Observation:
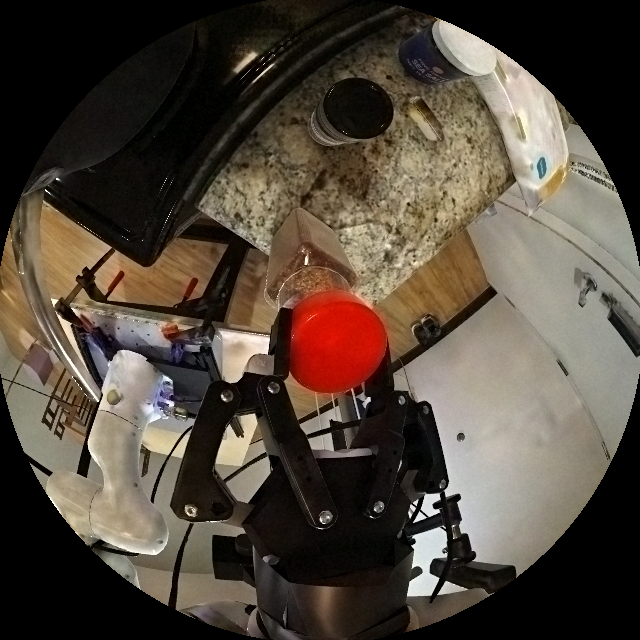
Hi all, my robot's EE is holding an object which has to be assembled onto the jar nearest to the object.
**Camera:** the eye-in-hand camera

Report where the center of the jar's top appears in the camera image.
(318,320)

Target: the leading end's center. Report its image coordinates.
(329,335)

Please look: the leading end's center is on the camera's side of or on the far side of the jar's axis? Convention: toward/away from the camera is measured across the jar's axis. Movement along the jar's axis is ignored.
far side

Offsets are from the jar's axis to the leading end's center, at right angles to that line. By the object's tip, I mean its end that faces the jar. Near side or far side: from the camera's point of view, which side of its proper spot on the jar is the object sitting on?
Far side

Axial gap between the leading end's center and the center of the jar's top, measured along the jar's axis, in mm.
11.4 mm

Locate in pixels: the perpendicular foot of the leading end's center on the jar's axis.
(321,333)

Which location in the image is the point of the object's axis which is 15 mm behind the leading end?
(336,347)

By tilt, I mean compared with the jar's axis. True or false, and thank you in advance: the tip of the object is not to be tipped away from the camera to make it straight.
True

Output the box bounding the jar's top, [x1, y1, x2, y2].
[278, 287, 358, 347]

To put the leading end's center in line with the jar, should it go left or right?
left

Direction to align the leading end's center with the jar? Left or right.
left

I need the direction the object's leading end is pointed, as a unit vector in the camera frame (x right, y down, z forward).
[-0.22, -0.37, 0.90]

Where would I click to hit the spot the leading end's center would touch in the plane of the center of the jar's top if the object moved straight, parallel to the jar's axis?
(326,322)

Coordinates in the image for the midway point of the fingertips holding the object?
(332,322)
